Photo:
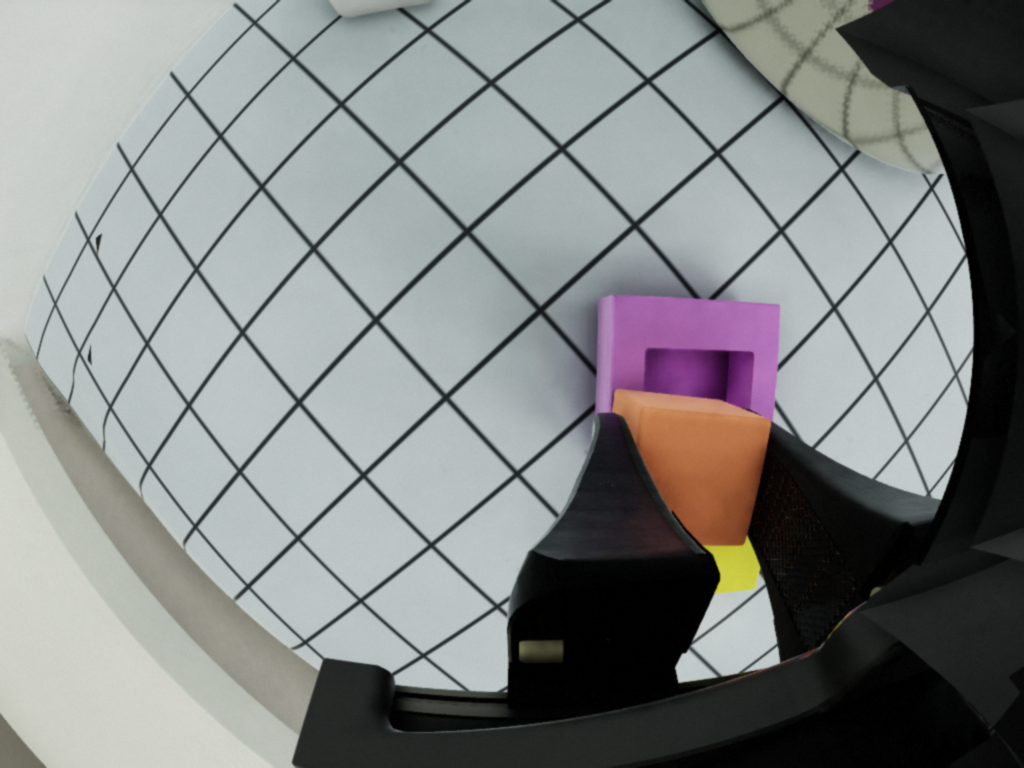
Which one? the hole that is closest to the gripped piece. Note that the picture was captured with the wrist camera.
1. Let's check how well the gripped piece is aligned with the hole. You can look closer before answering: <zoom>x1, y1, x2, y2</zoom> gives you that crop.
<zoom>430, 310, 800, 680</zoom>
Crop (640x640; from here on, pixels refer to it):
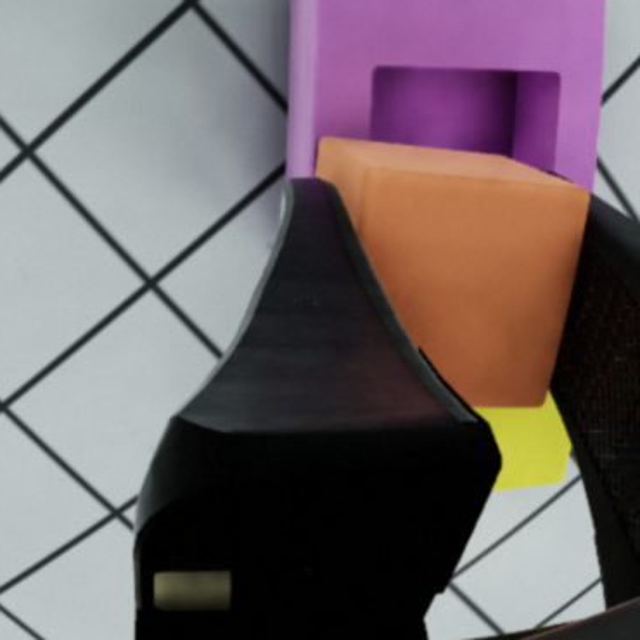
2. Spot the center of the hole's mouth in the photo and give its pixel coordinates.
(465, 168)
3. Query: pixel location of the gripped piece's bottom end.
(400, 239)
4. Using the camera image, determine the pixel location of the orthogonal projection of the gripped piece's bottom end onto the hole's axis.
(466, 169)
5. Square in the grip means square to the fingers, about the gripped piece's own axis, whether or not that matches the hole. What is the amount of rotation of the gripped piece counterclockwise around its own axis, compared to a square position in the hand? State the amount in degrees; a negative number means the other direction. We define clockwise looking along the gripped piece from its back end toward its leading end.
-6
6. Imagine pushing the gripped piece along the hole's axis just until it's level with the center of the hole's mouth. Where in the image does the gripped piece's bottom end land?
(399, 238)
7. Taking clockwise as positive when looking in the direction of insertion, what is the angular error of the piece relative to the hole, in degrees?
5°
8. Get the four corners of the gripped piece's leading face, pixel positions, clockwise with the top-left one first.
(319, 135), (504, 154), (471, 334), (292, 323)
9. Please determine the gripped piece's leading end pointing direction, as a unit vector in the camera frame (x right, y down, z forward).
[0.03, -0.11, 0.99]
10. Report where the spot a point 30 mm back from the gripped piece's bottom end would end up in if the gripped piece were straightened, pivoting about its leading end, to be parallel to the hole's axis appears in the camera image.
(454, 296)
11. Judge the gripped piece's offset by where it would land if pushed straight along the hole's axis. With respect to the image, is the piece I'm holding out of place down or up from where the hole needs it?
down
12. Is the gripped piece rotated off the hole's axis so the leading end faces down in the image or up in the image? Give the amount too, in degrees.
down, 1°
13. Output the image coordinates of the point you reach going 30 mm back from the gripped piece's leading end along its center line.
(457, 291)
